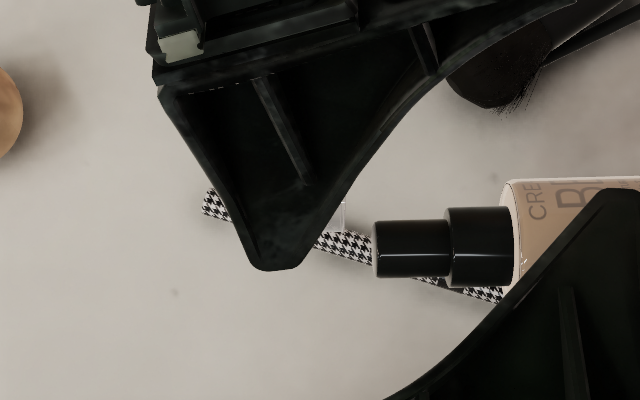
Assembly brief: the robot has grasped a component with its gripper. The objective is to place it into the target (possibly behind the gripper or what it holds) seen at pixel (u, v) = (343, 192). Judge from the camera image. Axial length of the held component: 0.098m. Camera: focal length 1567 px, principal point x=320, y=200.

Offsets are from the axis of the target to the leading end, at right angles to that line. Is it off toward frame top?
No

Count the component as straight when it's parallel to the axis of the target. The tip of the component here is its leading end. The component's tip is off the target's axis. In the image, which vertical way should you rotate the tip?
Up
